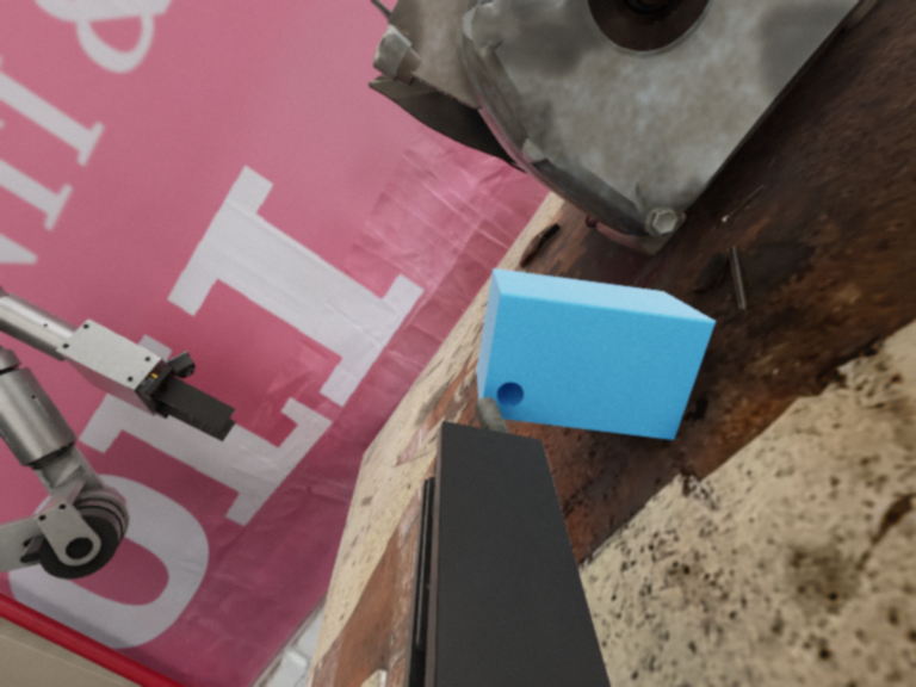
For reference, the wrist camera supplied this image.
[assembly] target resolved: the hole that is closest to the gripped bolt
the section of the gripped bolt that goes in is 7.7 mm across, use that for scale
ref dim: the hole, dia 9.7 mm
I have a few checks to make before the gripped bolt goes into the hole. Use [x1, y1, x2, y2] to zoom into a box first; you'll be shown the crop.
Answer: [410, 330, 550, 470]
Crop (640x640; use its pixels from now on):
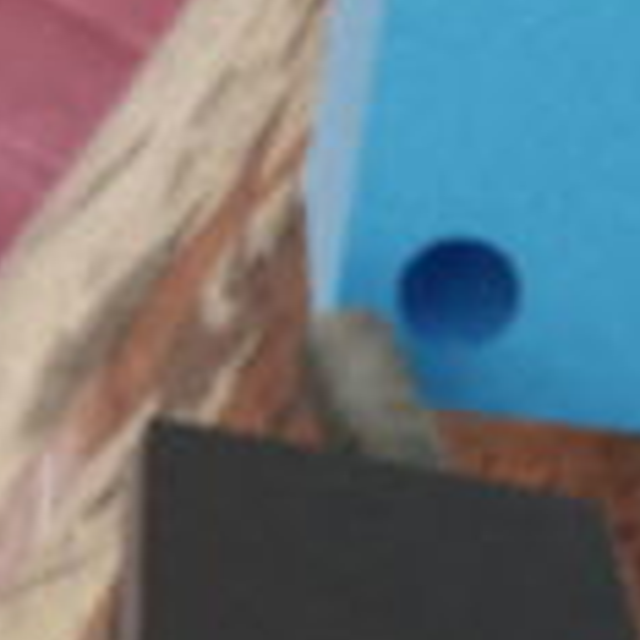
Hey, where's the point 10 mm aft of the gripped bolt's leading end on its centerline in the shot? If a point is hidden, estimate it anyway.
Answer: (379, 431)
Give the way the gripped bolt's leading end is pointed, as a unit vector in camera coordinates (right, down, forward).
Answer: [-0.20, -0.51, 0.84]
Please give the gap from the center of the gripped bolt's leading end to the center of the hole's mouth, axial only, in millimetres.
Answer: 4.9 mm
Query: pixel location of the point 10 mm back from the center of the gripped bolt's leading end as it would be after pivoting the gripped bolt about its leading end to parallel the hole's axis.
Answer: (351, 411)
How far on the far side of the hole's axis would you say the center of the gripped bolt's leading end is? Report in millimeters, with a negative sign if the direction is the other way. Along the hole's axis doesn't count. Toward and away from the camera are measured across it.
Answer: 0.5
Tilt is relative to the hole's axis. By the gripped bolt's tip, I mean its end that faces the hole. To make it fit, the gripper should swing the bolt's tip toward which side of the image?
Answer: Right
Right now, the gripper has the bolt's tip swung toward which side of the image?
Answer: Left
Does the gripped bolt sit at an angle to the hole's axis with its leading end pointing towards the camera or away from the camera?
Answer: towards
